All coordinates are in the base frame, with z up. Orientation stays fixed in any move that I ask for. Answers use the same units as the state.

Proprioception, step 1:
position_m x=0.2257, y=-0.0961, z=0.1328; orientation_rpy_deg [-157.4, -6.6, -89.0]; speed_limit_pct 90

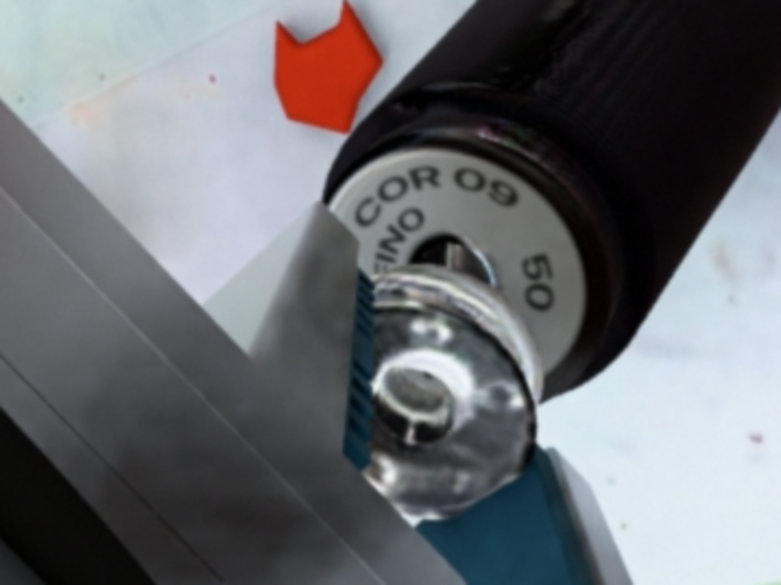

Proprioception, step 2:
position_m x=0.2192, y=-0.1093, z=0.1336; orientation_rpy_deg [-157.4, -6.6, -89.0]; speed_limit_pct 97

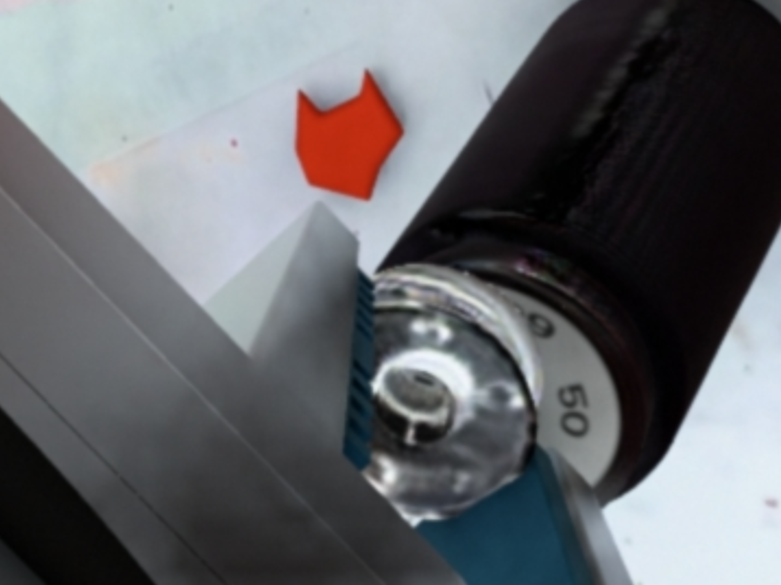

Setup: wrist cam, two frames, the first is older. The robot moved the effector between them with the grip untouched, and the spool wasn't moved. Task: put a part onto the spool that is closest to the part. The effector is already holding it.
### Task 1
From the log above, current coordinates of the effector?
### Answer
x=0.2192, y=-0.1093, z=0.1336

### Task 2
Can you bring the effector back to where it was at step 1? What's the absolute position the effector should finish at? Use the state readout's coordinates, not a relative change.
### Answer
x=0.2257, y=-0.0961, z=0.1328
